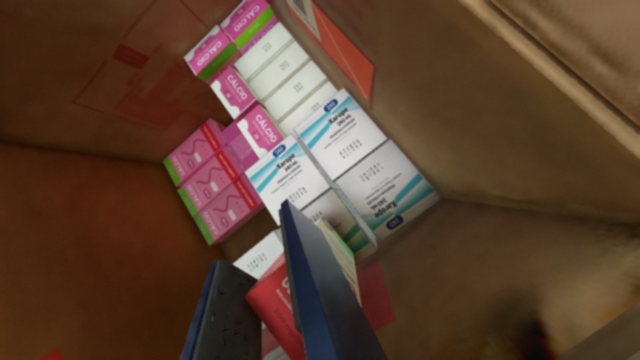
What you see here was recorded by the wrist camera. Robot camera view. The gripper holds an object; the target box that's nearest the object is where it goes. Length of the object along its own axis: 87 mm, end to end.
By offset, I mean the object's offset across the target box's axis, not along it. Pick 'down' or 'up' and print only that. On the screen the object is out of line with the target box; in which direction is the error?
down
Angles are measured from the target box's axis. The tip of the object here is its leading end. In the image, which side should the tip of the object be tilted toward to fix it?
Right
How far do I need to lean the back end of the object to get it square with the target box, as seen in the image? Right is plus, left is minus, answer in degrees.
-7°
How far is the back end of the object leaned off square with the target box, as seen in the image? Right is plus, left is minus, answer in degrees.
7°
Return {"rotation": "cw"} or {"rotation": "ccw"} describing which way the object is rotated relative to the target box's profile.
{"rotation": "ccw"}
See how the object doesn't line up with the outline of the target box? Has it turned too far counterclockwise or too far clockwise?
counterclockwise
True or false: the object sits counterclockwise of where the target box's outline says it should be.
True.
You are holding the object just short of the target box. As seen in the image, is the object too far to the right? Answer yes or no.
No
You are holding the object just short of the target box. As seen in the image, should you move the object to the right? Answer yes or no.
Yes
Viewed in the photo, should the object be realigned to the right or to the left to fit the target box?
Right
